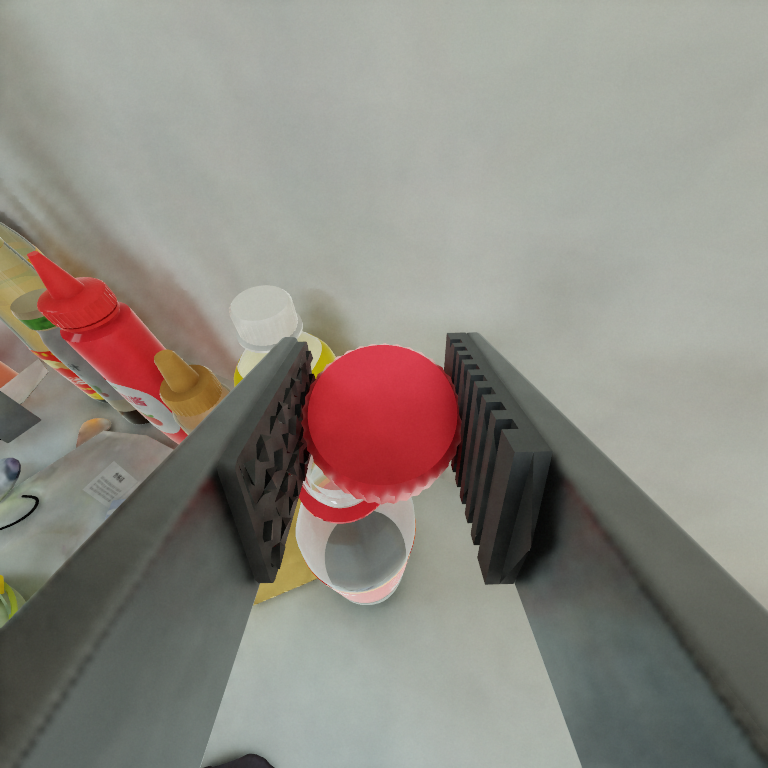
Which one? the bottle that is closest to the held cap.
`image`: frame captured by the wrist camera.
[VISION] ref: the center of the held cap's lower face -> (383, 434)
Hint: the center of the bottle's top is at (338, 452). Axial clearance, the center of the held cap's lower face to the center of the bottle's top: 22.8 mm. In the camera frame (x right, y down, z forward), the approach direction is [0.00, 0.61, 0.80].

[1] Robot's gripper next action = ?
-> Swing the held cap's rear end 3 degrees right and 11 degrees away from the camera, pivoting on its lower end. Shift the held cap 12.2 mm left and 8.4 mm away from the camera. Then guide it straight on.
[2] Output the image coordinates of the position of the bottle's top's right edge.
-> (380, 445)
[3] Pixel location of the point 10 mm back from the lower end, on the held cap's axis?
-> (382, 419)
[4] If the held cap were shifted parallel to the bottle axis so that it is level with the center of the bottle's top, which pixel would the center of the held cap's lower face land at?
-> (383, 472)
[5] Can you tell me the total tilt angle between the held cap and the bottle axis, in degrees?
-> 11
